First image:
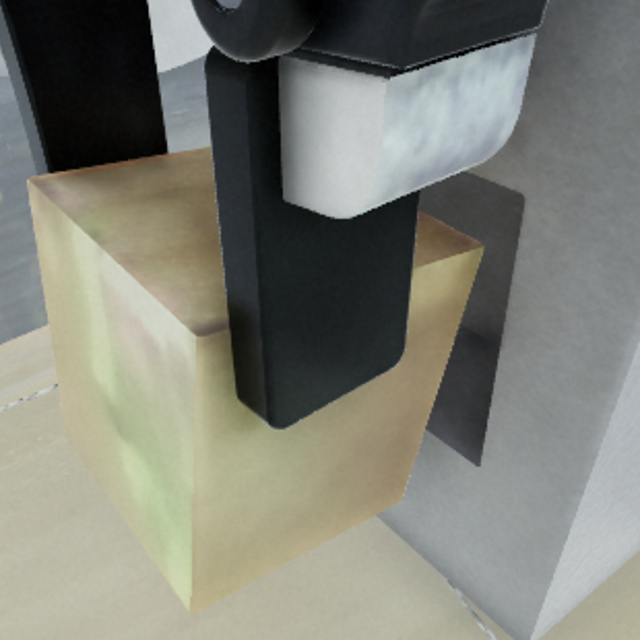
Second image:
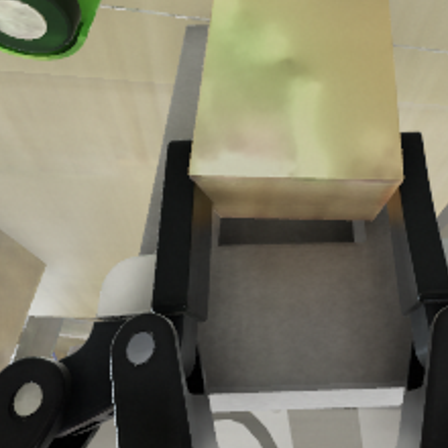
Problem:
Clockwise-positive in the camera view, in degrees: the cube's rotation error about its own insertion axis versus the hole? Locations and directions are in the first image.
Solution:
3°

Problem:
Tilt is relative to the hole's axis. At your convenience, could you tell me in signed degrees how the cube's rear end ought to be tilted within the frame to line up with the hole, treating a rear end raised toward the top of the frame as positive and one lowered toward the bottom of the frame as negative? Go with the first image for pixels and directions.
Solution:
-9°

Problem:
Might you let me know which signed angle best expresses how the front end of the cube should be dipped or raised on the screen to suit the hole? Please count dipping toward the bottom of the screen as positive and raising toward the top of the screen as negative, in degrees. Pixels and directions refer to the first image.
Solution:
-9°

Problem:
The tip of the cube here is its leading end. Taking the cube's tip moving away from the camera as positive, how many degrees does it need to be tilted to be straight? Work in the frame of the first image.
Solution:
-10°

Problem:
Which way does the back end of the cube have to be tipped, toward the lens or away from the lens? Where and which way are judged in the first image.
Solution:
Away from the lens

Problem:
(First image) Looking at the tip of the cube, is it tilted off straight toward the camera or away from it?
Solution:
Away

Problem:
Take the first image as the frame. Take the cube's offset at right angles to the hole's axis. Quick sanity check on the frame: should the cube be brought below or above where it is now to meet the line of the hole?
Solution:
Above

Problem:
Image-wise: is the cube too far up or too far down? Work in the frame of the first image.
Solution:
Too far down

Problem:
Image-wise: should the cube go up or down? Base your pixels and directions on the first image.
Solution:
Up

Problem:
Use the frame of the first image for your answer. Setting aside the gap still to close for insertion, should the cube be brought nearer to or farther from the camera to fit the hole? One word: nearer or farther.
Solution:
nearer

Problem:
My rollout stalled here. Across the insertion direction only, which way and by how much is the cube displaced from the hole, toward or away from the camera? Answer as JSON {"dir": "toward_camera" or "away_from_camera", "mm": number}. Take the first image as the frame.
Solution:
{"dir": "away_from_camera", "mm": 7.7}

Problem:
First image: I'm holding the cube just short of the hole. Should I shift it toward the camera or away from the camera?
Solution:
I should shift it toward the camera.
